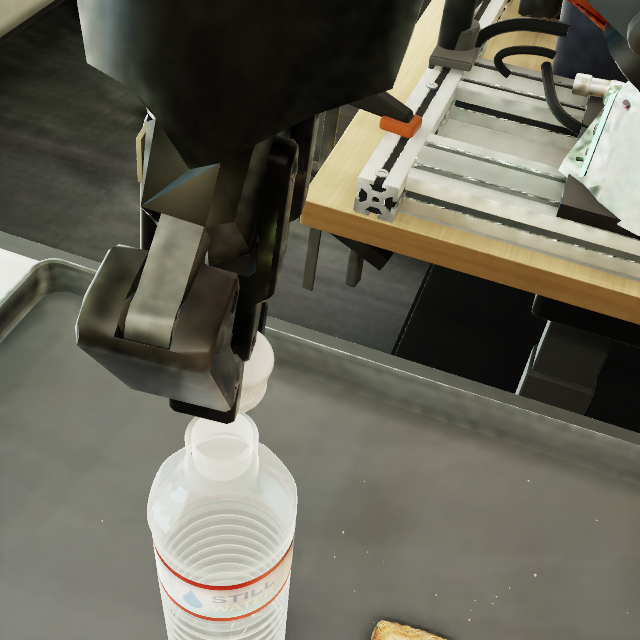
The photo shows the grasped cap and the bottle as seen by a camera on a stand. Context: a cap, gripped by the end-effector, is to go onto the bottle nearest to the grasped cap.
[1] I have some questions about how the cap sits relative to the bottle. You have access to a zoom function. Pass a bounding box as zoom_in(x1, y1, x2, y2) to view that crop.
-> zoom_in(120, 290, 330, 500)
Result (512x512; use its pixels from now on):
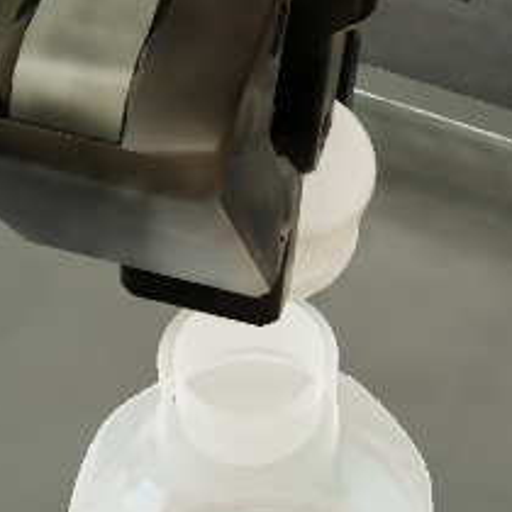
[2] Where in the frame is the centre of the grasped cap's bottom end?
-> (259, 218)
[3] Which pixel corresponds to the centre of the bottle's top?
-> (249, 350)
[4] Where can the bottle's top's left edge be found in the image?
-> (173, 352)
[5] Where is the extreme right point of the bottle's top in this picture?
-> (325, 347)
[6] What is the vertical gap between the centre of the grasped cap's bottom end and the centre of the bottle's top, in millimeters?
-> 28 mm
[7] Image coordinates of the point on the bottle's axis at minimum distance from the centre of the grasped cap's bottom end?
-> (246, 226)
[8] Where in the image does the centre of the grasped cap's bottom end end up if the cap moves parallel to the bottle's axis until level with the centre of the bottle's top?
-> (261, 342)
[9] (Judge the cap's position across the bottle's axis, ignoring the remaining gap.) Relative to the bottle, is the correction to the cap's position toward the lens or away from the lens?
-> Toward the lens
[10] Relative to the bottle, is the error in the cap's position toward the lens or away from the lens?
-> Away from the lens
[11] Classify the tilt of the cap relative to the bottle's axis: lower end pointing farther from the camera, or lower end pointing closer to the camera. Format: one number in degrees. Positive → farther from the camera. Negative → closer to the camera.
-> 8
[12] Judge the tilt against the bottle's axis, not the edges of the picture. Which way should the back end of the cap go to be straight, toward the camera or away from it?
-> Away from the camera, by 8°.
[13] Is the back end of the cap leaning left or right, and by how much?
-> Right, 12°
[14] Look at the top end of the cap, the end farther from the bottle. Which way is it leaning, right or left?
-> Right
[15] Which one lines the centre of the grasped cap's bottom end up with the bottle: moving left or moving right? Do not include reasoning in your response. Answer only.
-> left
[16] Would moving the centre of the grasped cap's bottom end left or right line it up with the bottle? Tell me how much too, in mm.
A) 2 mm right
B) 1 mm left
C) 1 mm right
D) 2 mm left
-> D
